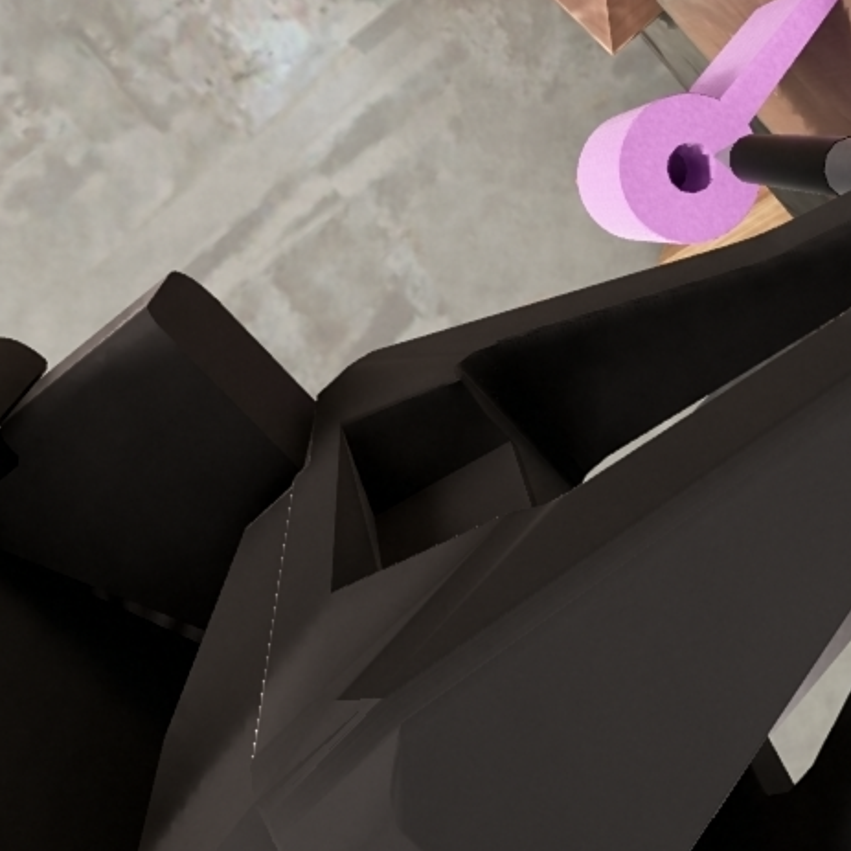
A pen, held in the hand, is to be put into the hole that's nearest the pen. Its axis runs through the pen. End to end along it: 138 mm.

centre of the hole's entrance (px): (691, 167)
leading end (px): (716, 155)
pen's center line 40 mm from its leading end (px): (832, 166)
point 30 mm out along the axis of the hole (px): (744, 159)
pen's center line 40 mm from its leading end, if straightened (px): (805, 141)
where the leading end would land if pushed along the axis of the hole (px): (685, 160)
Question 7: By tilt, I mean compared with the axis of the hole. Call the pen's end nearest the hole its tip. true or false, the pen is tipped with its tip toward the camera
true
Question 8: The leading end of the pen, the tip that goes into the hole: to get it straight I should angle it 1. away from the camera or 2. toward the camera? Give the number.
1
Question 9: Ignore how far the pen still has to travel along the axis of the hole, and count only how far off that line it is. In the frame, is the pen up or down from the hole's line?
It's up from the line in the frame.
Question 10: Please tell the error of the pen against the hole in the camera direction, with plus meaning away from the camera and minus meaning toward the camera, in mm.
-1 mm
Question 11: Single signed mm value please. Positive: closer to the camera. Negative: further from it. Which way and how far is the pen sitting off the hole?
1
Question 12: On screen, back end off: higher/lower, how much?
Lower, 5°
